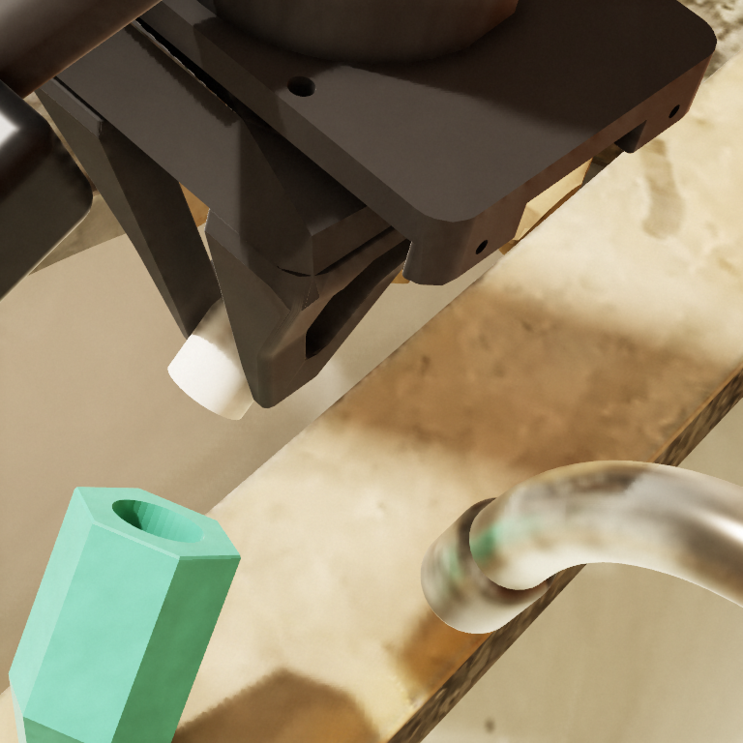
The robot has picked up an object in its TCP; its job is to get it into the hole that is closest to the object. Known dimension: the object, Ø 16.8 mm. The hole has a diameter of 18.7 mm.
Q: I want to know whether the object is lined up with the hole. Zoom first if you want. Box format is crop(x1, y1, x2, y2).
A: crop(20, 230, 360, 570)
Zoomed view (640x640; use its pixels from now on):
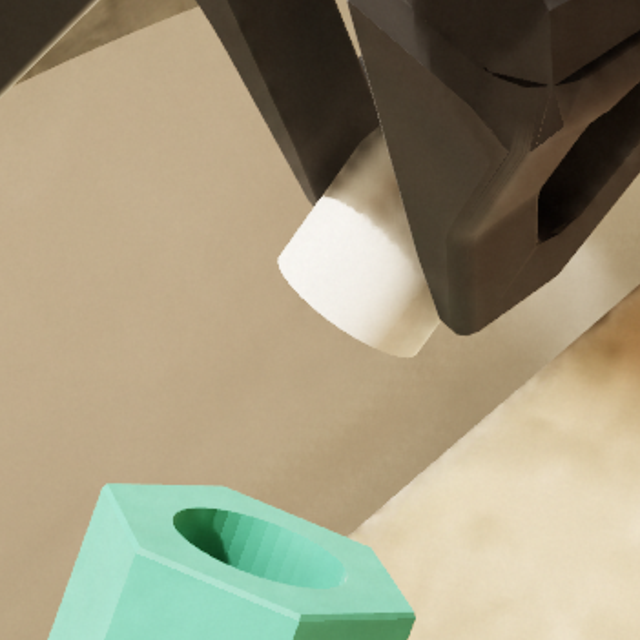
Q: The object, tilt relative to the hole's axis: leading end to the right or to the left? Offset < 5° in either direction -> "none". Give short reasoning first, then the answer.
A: Leading end at (348, 304)
10 mm back along its center line: (404, 226)
If it were straight, that would be at (382, 212)
The difference has a component of 25.7 px to the right
At about 10.07 px/mm, that's 25.7 / 10.07 = 2.6 mm
Its tail end leans asin(2.6 / 10) = 15° that way, so its leading end points to the left
Final answer: Left
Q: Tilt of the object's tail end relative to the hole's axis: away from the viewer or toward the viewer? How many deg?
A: Toward, 4°
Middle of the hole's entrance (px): (260, 547)
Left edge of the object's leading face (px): (278, 257)
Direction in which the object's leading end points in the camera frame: [-0.58, 0.78, 0.22]
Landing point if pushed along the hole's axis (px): (259, 547)
